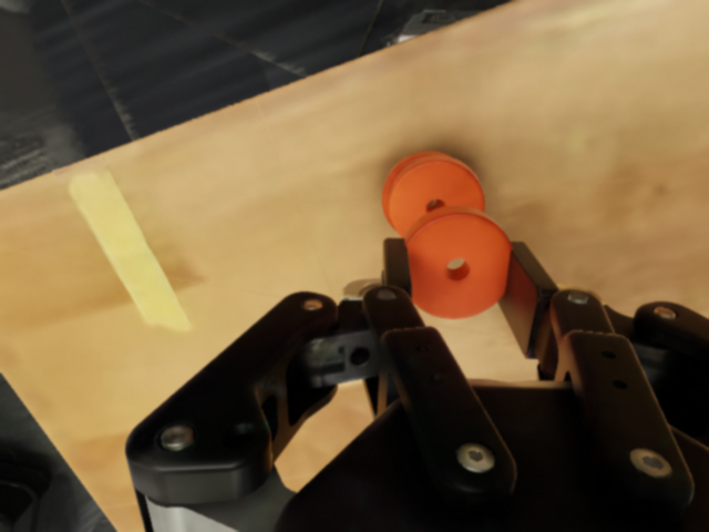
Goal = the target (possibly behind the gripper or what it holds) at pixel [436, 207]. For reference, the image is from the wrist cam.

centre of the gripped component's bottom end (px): [452, 257]
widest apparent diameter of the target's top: 97 px
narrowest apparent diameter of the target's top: 91 px
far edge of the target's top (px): [441, 251]
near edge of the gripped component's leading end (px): [446, 205]
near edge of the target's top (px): [430, 160]
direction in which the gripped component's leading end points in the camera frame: [0.03, -0.37, 0.93]
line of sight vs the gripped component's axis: 23°
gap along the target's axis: 30.3 mm
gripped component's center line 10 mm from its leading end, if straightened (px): [454, 270]
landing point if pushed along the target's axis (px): [448, 226]
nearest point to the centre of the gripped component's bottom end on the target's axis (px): [438, 236]
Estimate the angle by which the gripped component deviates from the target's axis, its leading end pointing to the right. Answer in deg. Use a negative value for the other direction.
-5
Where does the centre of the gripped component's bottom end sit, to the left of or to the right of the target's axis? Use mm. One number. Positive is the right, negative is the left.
+3.6
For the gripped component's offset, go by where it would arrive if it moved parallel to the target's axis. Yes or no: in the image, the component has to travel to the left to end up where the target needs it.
Yes
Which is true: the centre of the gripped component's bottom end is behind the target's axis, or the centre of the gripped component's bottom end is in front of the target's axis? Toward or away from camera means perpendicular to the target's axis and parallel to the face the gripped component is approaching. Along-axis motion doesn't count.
behind
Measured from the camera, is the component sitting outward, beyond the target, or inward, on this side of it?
Outward
